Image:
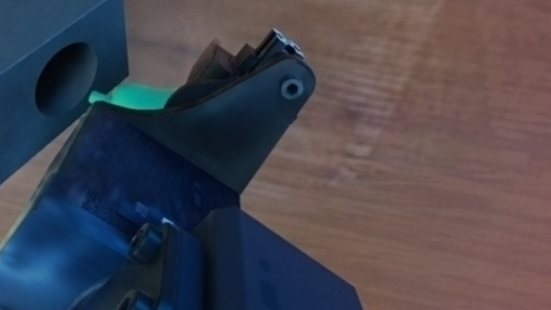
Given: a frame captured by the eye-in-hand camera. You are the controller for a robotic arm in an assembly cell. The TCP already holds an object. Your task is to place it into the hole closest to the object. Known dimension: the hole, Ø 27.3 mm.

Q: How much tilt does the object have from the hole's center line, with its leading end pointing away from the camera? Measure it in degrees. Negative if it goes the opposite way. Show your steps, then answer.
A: If it were straight, the object would be seen about 58° from end-on
It's seen about 93° from end-on
Its rear end leans 93 - 58 = 35° away from the camera, so its leading end points toward the camera
Final answer: -35
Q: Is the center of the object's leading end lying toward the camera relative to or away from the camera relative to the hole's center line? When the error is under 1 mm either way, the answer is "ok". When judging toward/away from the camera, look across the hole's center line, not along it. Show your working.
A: Leading end at (90, 95), hole at (67, 80)
Gap along the axis ≈ 3.2 mm
Pushed straight in, it lands at (83, 91)
Its miss has a component of 19.1 px away from the camera
Scale that way ≈ 1.69 px/mm
Offset = 19.1 / 1.69 = 11.3 mm
Final answer: away
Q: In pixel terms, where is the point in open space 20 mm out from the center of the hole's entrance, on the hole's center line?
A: (113, 110)
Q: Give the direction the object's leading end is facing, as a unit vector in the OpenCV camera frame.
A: [-0.90, -0.38, -0.22]
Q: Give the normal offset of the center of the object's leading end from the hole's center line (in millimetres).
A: 11.3 mm
